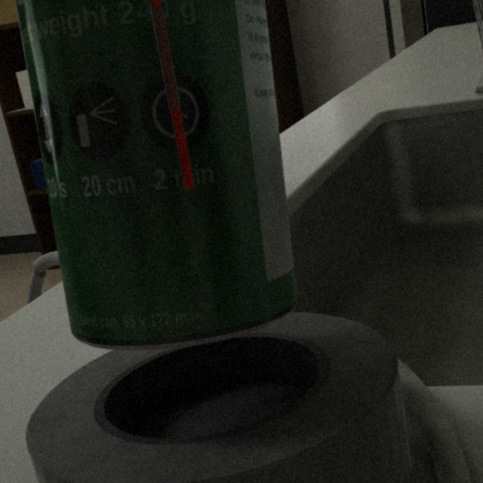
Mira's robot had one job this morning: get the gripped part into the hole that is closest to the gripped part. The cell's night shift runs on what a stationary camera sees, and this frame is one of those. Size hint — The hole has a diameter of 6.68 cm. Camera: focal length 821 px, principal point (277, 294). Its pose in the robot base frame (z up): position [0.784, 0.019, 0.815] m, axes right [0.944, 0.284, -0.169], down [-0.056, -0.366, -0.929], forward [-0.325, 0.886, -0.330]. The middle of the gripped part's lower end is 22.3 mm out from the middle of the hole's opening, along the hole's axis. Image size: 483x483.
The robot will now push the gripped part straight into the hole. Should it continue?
Not yet. Tilt the gripped part's tail end 4° to the left and 7° toward the viewer, pivoting on its bottom. Move the gripped part 3.4 mm to the right and 3.6 mm away from the viewer. Then slide it straight in.
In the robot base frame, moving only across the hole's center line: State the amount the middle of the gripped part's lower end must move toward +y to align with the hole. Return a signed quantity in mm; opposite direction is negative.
4.8
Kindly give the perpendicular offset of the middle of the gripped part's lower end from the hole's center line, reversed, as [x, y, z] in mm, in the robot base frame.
[1.4, 4.8, 0.0]
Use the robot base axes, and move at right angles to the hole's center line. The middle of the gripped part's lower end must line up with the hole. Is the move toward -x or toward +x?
+x
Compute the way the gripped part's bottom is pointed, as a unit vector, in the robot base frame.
[-0.02, -0.14, -0.99]
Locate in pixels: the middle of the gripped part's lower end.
(187, 321)
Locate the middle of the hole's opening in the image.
(212, 381)
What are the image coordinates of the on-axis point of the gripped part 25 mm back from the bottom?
(175, 237)
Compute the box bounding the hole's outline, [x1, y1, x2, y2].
[104, 337, 319, 438]
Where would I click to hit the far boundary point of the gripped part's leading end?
(182, 300)
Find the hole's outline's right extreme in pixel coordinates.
(317, 357)
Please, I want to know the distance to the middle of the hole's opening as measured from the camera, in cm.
25.4 cm
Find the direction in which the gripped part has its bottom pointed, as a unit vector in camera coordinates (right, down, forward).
[0.11, 0.97, 0.21]
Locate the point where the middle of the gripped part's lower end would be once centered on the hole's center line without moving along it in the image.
(197, 315)
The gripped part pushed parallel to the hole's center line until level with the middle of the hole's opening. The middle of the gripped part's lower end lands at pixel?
(202, 389)
